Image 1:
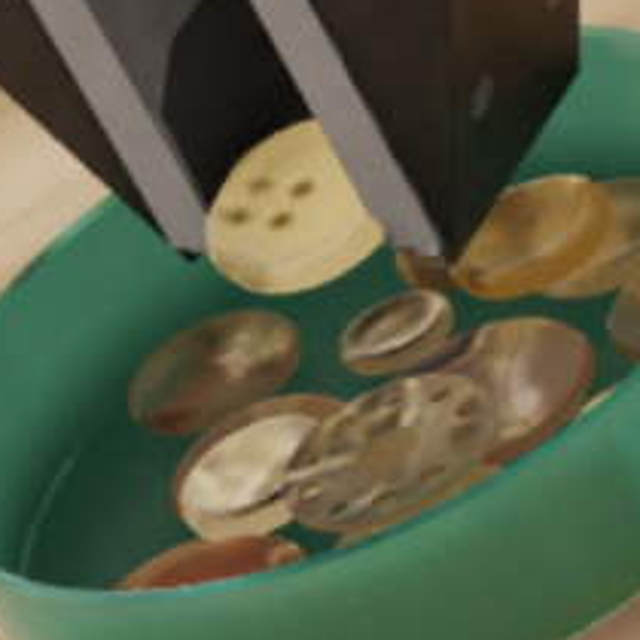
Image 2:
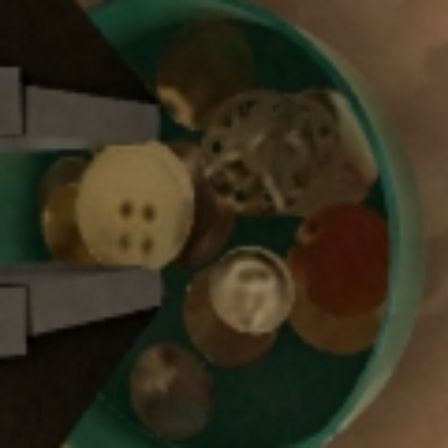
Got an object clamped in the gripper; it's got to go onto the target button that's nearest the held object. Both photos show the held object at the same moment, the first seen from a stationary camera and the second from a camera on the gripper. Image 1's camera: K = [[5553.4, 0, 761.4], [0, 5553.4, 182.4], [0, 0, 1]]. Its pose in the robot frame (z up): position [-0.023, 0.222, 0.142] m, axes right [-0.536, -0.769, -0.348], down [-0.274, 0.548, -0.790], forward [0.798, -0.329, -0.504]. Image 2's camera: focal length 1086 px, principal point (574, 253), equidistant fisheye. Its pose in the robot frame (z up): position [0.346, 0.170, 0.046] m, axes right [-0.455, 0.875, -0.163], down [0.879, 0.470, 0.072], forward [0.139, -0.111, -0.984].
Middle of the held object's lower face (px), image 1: (317, 219)
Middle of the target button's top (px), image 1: (474, 389)
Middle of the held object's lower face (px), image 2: (139, 206)
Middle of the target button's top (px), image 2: (177, 204)
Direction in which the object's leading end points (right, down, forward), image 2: [-0.05, -0.05, 1.00]
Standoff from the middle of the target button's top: 27.0 mm
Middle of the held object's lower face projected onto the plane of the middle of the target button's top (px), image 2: (221, 201)
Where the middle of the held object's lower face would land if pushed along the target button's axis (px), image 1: (432, 452)

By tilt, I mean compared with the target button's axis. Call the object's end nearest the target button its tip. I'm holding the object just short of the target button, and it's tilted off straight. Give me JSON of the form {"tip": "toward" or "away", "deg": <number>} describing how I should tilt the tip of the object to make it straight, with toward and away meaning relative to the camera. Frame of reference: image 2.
{"tip": "toward", "deg": 12}

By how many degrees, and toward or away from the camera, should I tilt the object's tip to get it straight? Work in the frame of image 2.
12 degrees, toward the camera.

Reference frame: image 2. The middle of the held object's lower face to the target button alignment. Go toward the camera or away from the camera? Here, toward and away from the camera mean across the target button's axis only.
Away

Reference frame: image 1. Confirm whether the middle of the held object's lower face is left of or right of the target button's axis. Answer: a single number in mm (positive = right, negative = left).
-6.0

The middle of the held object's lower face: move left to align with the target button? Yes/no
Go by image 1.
No
